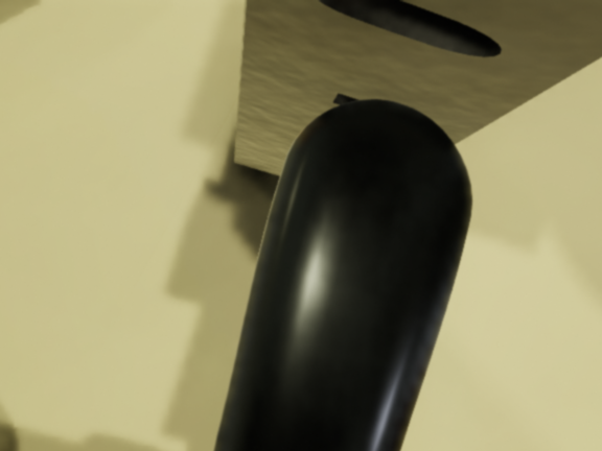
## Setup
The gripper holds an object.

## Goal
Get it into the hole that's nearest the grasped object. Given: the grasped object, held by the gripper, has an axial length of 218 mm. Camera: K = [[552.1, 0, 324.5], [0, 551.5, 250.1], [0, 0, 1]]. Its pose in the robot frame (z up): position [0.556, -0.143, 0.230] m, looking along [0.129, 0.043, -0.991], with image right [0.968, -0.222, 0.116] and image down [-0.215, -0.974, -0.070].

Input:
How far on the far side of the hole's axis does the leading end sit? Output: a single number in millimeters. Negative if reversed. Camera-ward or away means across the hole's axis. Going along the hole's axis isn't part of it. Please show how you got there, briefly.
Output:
Leading end at [401, 104], hole at [405, 20]
Gap along the axis ≈ 9.9 mm
Pushed straight in, it lands at [423, 21]
Its miss has a component of 2.7 px toward the camera
Scale that way ≈ 4.77 px/mm
Offset = 2.7 / 4.77 = 0.6 mm
Answer: -0.6

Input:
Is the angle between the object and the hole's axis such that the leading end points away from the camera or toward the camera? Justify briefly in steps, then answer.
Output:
Leading end at [401, 104]
30 mm back along its center line: [334, 373]
If it were straight, that would be at [333, 371]
The difference has a component of 3.1 px toward the camera
At about 1.1 px/mm, that's 3.1 / 1.1 = 2.8 mm
Its rear end leans asin(2.8 / 30) = 5° that way, so its leading end points away from the camera
Answer: away

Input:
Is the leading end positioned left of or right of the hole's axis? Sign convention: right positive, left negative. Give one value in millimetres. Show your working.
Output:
Leading end at [401, 104], hole at [405, 20]
Gap along the axis ≈ 9.9 mm
Pushed straight in, it lands at [423, 21]
Its miss has a component of 17.1 px right
Scale that way ≈ 8.88 px/mm
Offset = 17.1 / 8.88 = 1.9 mm
Answer: 1.9

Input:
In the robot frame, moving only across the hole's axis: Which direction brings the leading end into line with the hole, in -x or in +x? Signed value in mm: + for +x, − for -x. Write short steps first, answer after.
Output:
Move right ≈ -1.9 mm, along [0.88, -0.46, 0.15]
Move away from the camera ≈ 0.6 mm, along [0.13, -0.07, -0.99]
x: -1.9 × 0.88 + 0.6 × 0.13 = -1.6 mm
Answer: -1.6

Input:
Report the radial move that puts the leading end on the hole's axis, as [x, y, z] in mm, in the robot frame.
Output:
[-1.6, 0.8, -0.8]

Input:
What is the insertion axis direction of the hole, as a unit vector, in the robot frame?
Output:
[0.47, 0.89, 0.00]

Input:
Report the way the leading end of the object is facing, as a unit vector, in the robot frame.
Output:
[0.47, 0.88, -0.09]

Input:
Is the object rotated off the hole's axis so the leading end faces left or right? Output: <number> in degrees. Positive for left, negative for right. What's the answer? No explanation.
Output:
0

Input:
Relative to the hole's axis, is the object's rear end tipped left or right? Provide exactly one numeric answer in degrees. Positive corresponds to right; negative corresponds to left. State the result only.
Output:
0
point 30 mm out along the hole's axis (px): [339, 276]
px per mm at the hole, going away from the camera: 4.7
